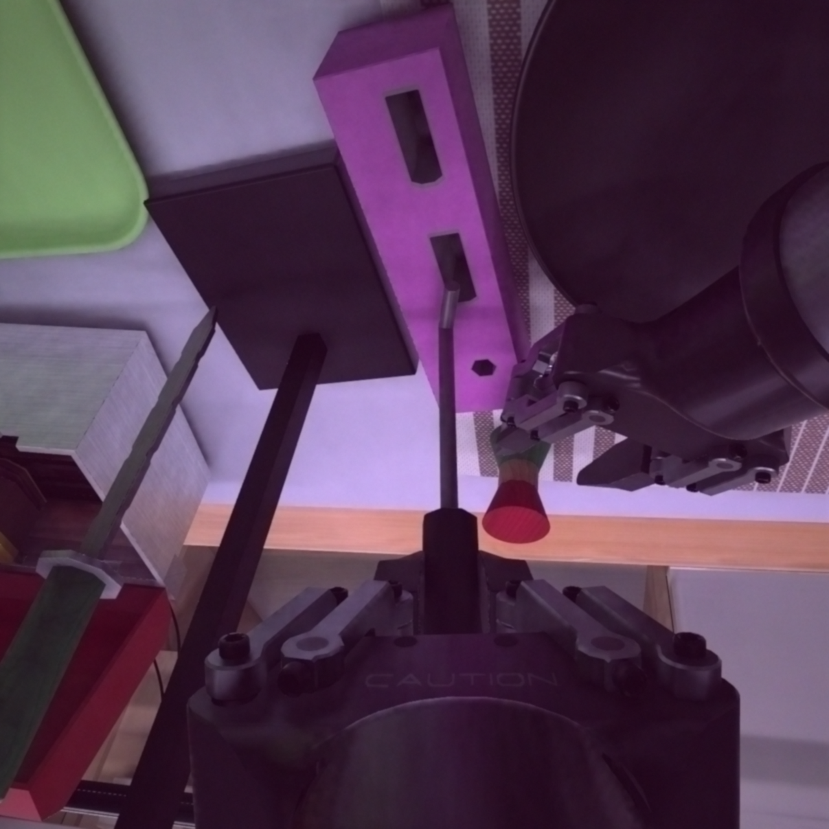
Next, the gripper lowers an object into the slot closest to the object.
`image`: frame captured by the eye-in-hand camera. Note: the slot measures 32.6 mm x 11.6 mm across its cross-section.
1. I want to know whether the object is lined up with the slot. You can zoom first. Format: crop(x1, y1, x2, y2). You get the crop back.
crop(190, 140, 630, 580)
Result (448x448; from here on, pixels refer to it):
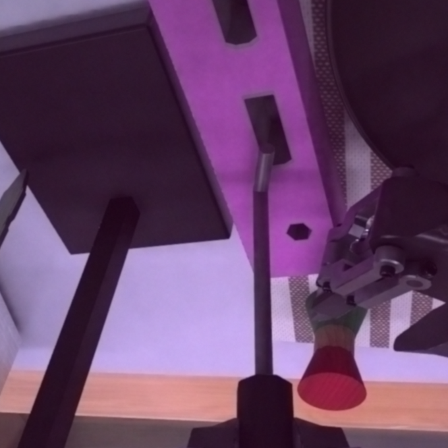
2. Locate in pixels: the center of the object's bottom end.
[262, 167]
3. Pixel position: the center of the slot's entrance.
[269, 132]
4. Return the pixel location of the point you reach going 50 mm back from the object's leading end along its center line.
[265, 270]
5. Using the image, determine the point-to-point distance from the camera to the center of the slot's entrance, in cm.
28.1 cm
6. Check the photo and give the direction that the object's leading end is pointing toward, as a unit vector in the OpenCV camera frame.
[0.01, -0.82, 0.57]
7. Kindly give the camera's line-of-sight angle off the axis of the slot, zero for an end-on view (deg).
37.2°
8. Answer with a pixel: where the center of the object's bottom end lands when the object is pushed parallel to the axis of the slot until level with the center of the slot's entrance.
[264, 158]
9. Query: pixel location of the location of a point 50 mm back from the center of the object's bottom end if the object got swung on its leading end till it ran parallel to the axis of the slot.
[247, 259]
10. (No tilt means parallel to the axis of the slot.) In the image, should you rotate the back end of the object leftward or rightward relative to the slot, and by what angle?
Leftward, 8.1°
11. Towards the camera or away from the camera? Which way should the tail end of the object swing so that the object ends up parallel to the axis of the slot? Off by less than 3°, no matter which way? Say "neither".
towards
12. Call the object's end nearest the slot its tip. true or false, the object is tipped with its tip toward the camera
true
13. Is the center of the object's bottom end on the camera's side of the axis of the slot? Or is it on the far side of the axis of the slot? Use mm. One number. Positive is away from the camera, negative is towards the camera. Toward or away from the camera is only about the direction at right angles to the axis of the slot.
13
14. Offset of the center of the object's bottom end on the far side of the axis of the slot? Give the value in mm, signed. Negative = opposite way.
13
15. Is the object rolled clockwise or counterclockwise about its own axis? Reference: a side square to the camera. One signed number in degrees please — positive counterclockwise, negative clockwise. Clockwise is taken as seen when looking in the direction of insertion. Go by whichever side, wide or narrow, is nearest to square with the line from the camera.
-7.0
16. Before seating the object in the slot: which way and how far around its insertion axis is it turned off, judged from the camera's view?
clockwise 20.8°
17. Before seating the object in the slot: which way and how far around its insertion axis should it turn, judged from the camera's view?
counterclockwise 20.8°
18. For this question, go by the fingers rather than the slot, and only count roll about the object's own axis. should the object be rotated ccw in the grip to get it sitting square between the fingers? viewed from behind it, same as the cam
yes
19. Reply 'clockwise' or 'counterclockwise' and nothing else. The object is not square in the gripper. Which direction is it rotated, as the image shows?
clockwise
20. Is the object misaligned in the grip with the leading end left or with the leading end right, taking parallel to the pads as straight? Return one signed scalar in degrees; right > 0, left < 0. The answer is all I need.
-0.1
